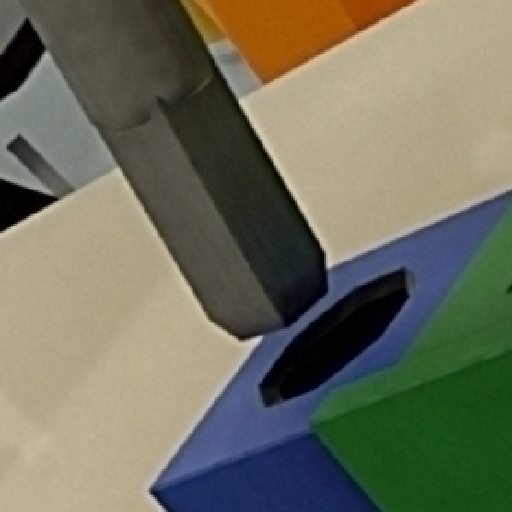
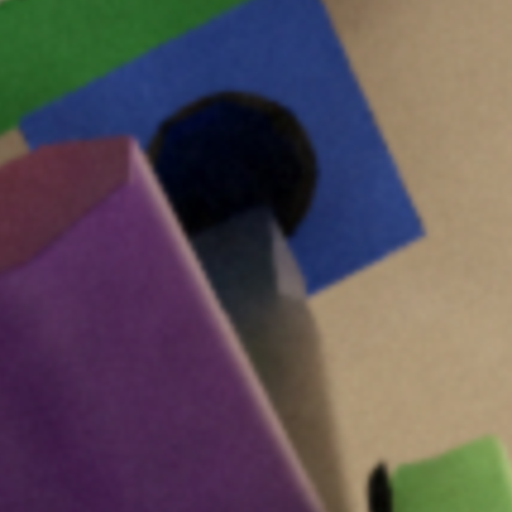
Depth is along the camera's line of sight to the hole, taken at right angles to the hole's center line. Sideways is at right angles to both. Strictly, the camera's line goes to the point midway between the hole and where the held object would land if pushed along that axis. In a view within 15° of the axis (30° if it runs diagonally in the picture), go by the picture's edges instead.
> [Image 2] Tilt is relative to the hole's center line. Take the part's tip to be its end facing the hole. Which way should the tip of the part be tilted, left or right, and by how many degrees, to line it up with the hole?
Left, 9 degrees
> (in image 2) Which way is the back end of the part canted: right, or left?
It's canted left.
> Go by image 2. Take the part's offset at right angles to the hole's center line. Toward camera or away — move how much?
5.2 mm toward the camera.
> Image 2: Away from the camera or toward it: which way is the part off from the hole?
away
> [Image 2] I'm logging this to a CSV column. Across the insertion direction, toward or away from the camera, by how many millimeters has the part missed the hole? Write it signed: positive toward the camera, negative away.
-5.2
